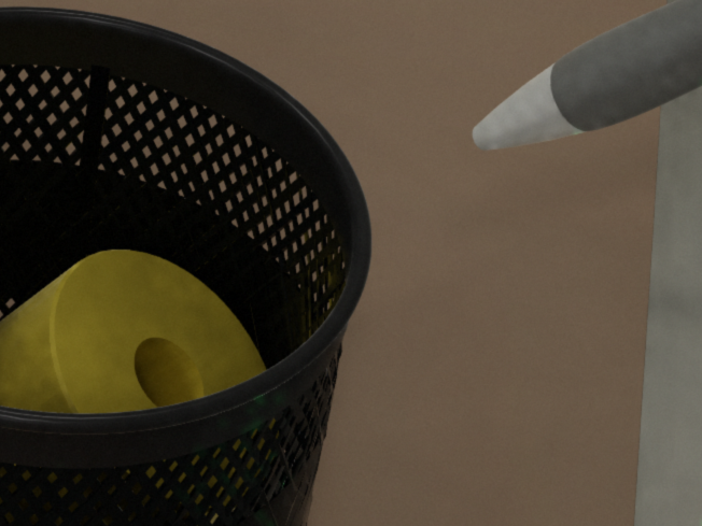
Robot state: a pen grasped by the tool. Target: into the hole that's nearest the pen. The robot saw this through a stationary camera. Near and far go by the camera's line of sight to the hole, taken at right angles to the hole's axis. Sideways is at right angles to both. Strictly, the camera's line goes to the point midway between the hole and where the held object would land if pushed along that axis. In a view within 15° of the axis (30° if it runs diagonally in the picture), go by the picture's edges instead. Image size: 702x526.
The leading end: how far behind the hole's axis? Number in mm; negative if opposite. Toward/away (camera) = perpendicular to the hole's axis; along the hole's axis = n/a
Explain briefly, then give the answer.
Leading end at [480, 138], hole at [169, 377]
Gap along the axis ≈ 61.2 mm
Pushed straight in, it lands at [176, 353]
Its miss has a component of 19.6 px away from the viewer
Scale that way ≈ 4.68 px/mm
Offset = 19.6 / 4.68 = 4.2 mm
So: 4.2

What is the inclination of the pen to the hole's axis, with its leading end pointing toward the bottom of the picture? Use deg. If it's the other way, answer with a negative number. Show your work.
Leading end at [480, 138]
20 mm back along its center line: [602, 82]
If it were straight, that would be at [592, 59]
The difference has a component of 24.9 px toward the bottom of the picture
At about 8.18 px/mm, that's 24.9 / 8.18 = 3.0 mm
Its back end leans asin(3.0 / 20) = 9° that way, so its leading end points toward the top of the picture
So: -9

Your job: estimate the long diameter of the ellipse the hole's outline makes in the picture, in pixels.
89

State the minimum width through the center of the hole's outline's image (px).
57

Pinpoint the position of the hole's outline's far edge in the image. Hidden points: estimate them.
[192, 360]

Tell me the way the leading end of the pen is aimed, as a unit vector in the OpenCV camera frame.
[-0.69, 0.29, 0.66]
